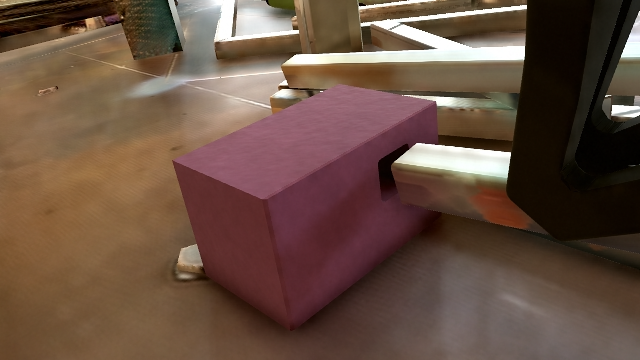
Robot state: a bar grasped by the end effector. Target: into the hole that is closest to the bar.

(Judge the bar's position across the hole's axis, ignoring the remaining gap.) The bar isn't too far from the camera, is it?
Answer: No, it isn't.
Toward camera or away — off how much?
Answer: 2.5 mm toward the camera.
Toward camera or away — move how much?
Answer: 2.5 mm away from the camera.
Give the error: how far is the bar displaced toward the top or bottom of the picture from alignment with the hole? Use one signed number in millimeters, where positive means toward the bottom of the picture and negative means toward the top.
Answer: -1.0 mm
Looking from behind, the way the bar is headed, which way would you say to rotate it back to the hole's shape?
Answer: Clockwise.
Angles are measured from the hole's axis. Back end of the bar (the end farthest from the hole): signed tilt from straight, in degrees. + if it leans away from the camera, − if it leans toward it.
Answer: -5°
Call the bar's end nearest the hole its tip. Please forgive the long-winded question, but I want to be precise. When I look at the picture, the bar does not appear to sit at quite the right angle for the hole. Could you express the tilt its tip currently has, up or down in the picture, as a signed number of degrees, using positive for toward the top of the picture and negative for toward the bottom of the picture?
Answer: -6°
